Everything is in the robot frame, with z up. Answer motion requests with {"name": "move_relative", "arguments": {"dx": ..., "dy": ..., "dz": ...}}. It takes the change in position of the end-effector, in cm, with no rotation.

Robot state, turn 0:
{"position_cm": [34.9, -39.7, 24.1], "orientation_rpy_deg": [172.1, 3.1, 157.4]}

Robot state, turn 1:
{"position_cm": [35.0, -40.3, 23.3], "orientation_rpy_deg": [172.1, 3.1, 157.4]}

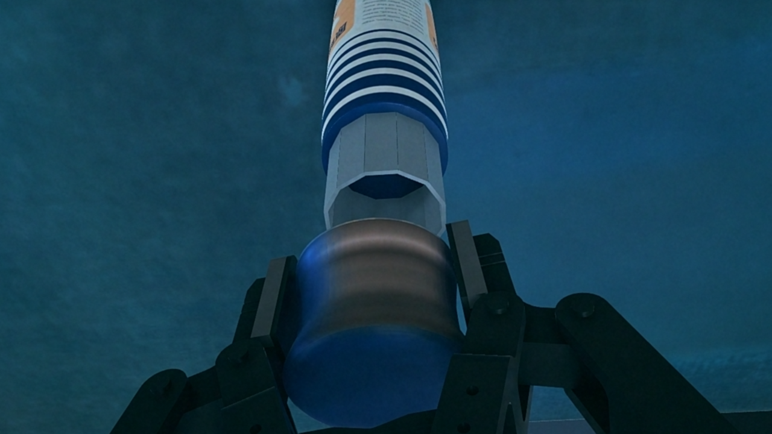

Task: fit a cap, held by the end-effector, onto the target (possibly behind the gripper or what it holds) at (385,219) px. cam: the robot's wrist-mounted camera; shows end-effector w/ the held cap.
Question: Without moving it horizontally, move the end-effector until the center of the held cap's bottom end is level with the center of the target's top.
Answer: {"name": "move_relative", "arguments": {"dx": 0.0, "dy": 0.0, "dz": -2.8}}

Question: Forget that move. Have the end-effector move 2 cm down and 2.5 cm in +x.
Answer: {"name": "move_relative", "arguments": {"dx": 2.5, "dy": 0.0, "dz": -2.0}}
